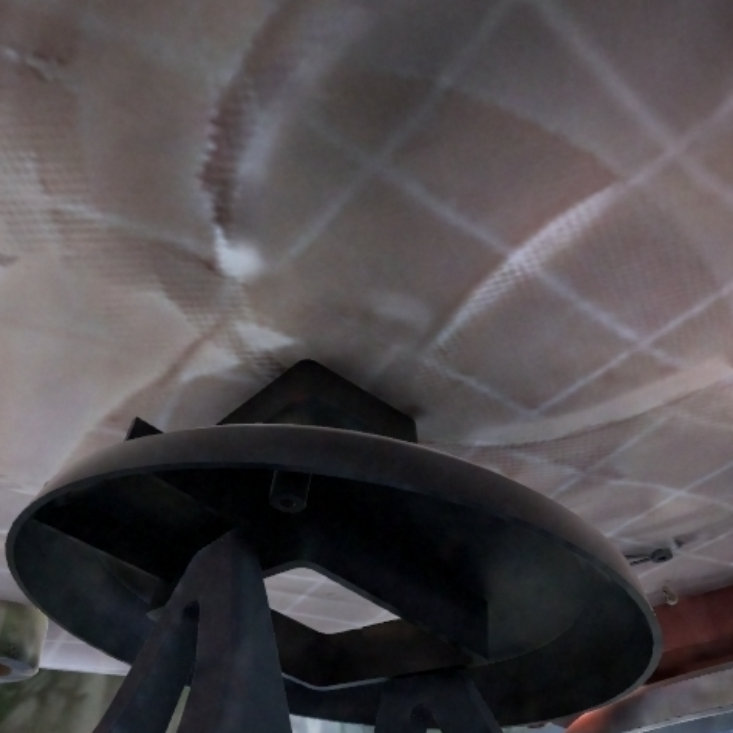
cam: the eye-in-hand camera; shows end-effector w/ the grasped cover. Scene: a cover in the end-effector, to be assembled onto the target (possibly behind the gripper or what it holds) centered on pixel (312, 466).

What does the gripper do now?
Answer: Swing the cover's back end 10° to the right, pivoting on its leading end. Move the cover 1.1 mm to the left and 22.3 mm away from the viewer. Then push it straight on.
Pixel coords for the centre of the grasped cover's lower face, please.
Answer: [320, 575]
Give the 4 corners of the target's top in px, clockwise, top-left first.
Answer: [197, 471], [306, 394], [427, 461], [317, 521]
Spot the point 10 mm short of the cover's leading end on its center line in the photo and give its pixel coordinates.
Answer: [313, 619]
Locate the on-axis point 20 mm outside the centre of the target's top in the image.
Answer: [314, 530]
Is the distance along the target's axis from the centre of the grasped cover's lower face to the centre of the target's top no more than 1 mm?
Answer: no
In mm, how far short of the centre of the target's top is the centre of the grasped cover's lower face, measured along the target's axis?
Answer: 42.7 mm
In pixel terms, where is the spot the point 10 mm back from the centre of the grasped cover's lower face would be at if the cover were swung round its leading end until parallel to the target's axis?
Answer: [321, 620]
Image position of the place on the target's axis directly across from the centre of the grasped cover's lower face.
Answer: [316, 613]
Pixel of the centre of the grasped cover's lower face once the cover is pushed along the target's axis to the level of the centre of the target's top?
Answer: [315, 419]
